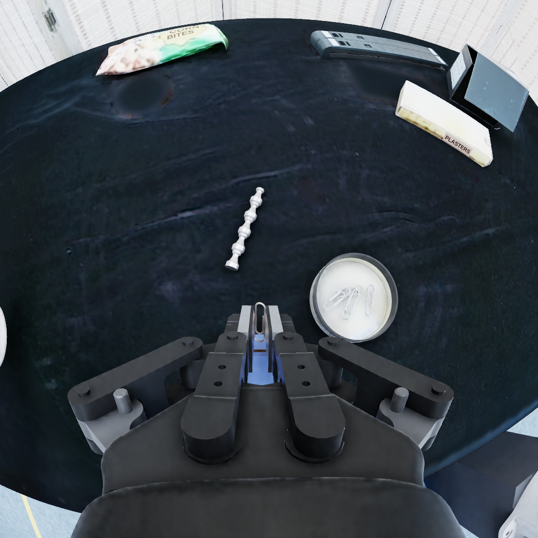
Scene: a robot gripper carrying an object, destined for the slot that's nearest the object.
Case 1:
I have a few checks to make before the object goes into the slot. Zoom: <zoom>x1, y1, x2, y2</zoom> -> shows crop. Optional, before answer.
<zoom>210, 290, 310, 390</zoom>
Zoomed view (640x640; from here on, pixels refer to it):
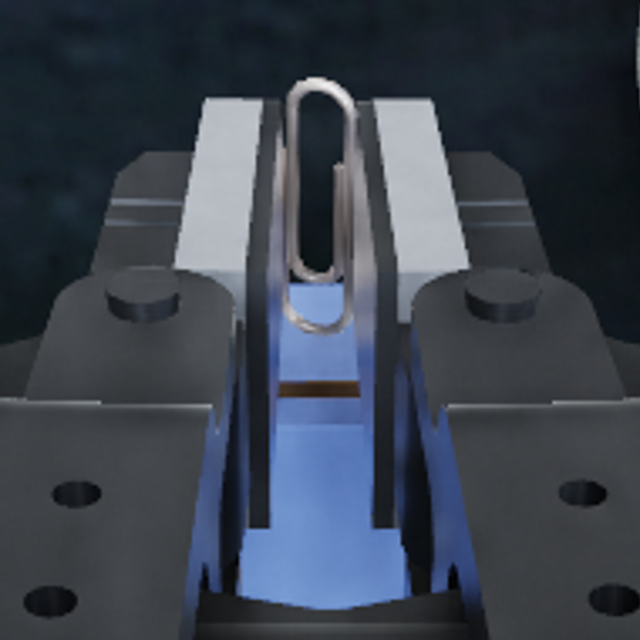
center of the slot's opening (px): (319, 389)
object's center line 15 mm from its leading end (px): (315, 205)
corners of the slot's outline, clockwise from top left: (269, 381), (368, 381), (370, 397), (269, 398)
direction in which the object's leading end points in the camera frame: [-0.02, 0.92, 0.38]
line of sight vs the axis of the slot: 60°
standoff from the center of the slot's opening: 8.0 mm
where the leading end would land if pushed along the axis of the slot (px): (315, 406)
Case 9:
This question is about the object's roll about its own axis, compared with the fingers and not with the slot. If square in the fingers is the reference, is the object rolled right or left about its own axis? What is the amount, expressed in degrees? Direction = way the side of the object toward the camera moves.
20° left
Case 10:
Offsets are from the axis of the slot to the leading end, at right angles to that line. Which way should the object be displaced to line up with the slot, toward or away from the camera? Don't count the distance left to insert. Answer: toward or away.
away
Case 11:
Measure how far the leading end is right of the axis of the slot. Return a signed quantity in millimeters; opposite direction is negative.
-0.4
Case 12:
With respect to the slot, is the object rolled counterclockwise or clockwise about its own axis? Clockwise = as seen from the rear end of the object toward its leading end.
clockwise
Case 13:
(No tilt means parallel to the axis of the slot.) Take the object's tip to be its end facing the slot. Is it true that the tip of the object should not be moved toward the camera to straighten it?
No
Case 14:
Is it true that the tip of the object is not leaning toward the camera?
Yes
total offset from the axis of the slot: 3.3 mm
